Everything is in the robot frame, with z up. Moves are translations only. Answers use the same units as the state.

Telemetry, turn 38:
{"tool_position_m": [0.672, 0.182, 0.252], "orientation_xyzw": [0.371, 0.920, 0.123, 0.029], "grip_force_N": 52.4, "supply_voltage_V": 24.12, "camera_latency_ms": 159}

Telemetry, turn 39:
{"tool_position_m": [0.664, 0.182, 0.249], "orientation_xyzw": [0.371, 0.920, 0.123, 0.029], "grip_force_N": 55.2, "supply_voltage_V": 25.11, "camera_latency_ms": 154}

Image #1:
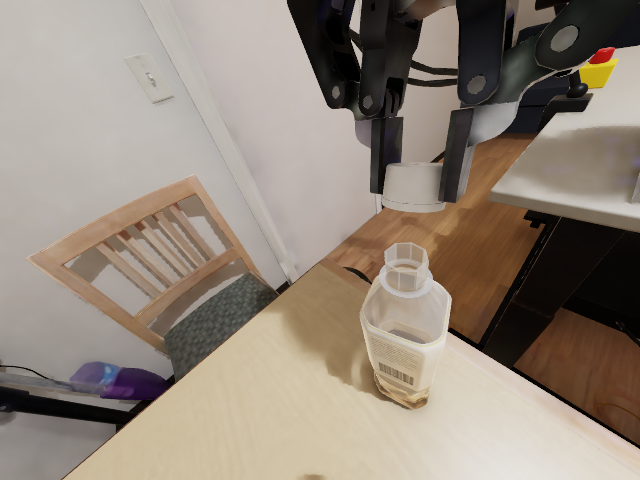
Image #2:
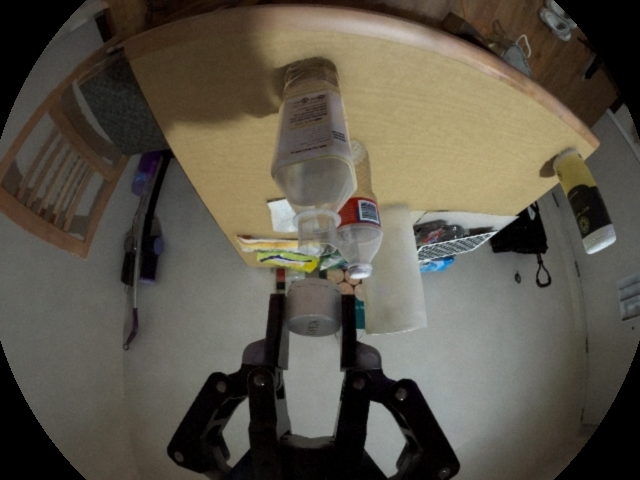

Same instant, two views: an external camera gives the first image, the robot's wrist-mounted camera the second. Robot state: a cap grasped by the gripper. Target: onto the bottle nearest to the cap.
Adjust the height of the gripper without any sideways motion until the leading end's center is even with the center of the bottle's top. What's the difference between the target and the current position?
[0.000, 0.000, -0.030]
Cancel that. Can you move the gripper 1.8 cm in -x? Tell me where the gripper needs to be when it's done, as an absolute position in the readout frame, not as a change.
[0.646, 0.182, 0.249]
